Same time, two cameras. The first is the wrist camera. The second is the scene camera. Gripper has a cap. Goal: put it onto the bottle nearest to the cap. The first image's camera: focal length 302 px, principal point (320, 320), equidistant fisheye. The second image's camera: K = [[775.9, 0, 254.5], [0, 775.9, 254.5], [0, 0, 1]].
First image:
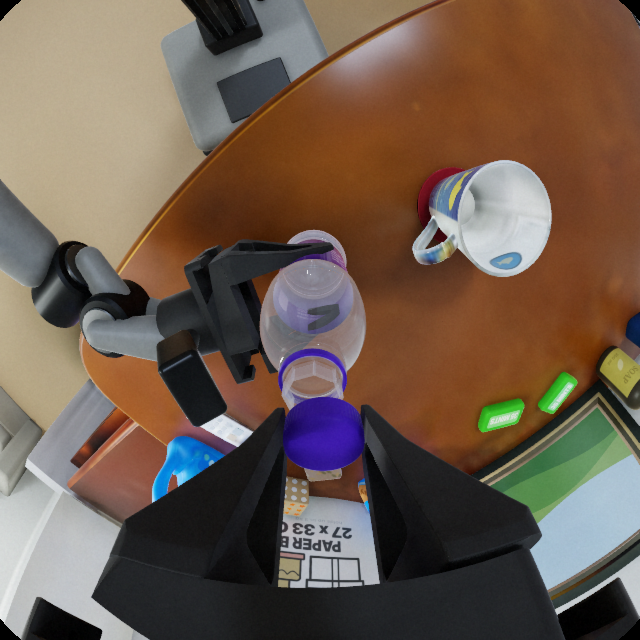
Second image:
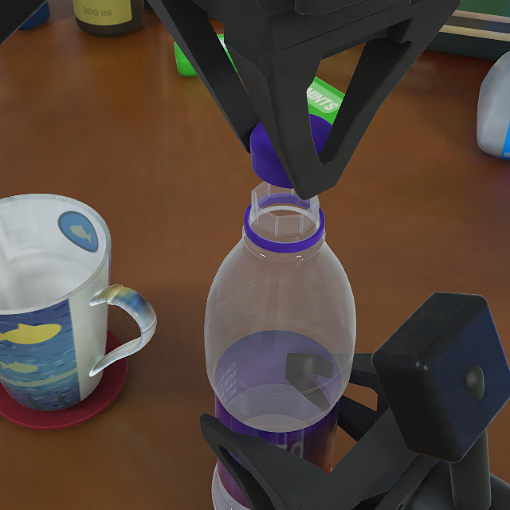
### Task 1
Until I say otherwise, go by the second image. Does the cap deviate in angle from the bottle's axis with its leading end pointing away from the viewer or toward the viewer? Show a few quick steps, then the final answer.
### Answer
Leading end at (294, 161)
10 mm back along its center line: (294, 138)
If it were straight, that would be at (295, 137)
The difference has a component of 0.5 px toward the viewer
At about 1.7 px/mm, that's 0.5 / 1.7 = 0.3 mm
Its tail end leans asin(0.3 / 10) = 2° that way, so its leading end points away from the viewer
Final answer: Away

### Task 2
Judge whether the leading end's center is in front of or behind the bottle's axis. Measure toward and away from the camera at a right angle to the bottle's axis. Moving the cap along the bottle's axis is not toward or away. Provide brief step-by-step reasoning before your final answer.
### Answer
The second image: leading end at (294, 161), bottle at (285, 196)
The first image: leading end at (323, 426), bottle at (312, 397)
Let g be the gap along the axis, d the offset away from the second image's camera, and s the offset to the right in the second image
s ≈ 2.4 mm
In the second image it looks 12.2 mm out along the axis: 0.78 g + 0.63 d = 12.2
In the first image it looks 4.1 mm across the axis (right is positive): 0.82 d - 0.58 s = 4.1
Solving: g = 10.2 mm, d = 6.7 mm
Final answer: Behind
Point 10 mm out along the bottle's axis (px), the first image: (312, 415)
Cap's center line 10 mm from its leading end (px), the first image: (323, 445)
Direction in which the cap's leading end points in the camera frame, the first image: [-0.02, -0.40, 0.92]
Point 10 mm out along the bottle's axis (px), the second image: (286, 173)
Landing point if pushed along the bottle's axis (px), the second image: (292, 185)
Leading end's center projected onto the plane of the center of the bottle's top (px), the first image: (322, 408)

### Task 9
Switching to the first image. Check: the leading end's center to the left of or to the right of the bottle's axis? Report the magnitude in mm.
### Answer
Right, 4.0 mm

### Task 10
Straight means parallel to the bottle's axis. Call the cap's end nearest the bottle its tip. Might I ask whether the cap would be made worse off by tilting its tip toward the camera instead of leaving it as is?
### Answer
No

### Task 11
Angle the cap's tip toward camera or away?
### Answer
toward
